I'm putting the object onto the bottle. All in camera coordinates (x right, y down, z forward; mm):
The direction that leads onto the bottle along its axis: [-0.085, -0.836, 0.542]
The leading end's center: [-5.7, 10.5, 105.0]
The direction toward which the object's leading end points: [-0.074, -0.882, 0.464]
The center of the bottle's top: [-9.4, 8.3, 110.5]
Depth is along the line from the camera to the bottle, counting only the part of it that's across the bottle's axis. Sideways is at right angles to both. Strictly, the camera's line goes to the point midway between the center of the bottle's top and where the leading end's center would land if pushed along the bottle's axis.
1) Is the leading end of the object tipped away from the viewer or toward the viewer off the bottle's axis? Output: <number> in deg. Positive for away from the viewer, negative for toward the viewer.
-5.2

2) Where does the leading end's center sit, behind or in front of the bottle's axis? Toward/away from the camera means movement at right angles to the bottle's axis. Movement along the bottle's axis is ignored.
In front

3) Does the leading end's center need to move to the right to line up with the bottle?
No
